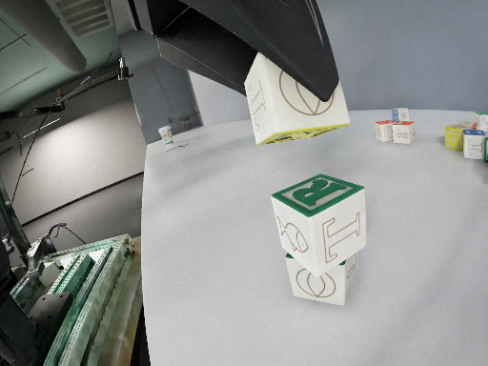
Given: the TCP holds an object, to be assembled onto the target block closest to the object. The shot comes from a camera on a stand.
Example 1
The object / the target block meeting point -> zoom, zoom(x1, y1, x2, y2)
zoom(200, 20, 460, 280)
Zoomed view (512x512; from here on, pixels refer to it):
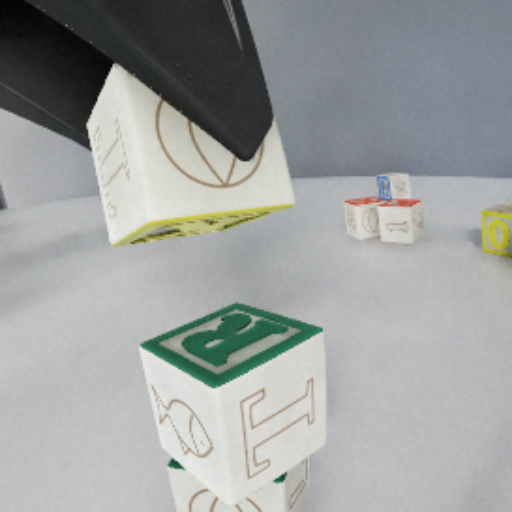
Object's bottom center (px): (197, 228)
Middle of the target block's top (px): (227, 335)
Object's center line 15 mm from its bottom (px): (182, 156)
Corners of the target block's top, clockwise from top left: (135, 343), (236, 300), (326, 326), (213, 387)
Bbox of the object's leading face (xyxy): [110, 206, 300, 248]
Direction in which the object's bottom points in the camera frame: [0.19, 0.98, 0.06]
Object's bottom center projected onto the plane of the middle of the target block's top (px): (218, 335)
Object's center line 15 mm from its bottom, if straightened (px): (180, 154)
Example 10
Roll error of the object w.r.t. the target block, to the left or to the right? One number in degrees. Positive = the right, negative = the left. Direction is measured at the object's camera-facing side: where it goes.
-8
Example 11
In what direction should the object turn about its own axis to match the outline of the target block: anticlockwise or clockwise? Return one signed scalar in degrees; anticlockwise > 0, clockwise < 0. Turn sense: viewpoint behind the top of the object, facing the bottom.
8
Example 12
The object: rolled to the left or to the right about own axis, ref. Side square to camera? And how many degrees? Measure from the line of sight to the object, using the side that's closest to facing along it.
25° right
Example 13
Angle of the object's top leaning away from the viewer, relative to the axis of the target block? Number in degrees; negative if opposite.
16
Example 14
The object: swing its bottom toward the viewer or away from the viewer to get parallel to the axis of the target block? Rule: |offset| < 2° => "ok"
Away
